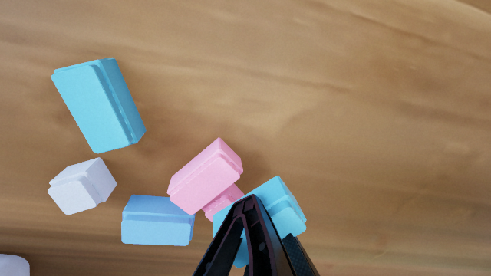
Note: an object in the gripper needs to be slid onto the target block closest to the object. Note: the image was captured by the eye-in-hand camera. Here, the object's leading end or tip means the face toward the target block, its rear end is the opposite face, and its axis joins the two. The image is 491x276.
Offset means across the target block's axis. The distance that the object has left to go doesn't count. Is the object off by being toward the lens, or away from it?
Away from the lens, 9 mm.

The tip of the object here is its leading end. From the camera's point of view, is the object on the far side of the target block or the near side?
The far side

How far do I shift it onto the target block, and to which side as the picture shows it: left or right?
25 mm to the left

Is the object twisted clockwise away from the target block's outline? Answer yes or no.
Yes
